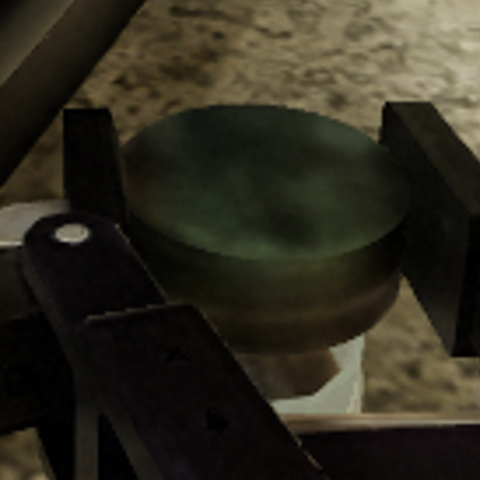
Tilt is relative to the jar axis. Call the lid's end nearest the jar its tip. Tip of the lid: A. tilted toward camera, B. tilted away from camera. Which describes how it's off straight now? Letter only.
A

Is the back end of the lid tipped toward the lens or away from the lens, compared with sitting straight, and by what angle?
Away from the lens, 8°

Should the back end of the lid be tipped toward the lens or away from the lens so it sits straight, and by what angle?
Toward the lens, 8°

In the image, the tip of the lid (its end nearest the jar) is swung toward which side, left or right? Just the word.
right

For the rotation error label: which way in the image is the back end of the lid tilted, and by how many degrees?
Left, 6°

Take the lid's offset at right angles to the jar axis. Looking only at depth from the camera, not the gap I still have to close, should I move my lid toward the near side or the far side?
Toward the near side.

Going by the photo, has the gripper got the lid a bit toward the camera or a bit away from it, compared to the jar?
A bit away from the camera, 2.1 mm.

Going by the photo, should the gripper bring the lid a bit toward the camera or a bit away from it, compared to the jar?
A bit toward the camera, 2.1 mm.
